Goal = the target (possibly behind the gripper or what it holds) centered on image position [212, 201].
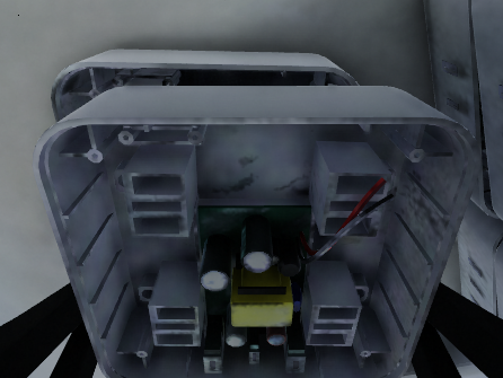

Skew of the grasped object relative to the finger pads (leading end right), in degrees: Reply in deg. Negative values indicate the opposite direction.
0
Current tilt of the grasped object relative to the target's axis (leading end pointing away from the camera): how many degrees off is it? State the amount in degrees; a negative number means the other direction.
0
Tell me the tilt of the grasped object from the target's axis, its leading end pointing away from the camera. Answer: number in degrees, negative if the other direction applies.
0
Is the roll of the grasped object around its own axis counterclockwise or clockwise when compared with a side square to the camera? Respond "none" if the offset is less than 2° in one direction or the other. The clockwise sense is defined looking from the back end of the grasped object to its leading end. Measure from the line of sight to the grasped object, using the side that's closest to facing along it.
none
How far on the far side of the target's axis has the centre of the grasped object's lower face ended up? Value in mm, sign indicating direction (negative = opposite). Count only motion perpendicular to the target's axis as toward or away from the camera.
+2
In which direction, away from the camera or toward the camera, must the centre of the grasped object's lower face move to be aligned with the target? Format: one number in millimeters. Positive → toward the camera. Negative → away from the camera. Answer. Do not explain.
+2
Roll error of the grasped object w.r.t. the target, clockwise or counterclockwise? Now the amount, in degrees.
Counterclockwise, 1°
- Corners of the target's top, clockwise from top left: (37, 58), (374, 65), (329, 298), (99, 296)
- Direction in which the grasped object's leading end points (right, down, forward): [0.00, -0.43, 0.90]
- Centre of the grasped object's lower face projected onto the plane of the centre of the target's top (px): (252, 209)
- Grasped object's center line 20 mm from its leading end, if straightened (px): (255, 276)
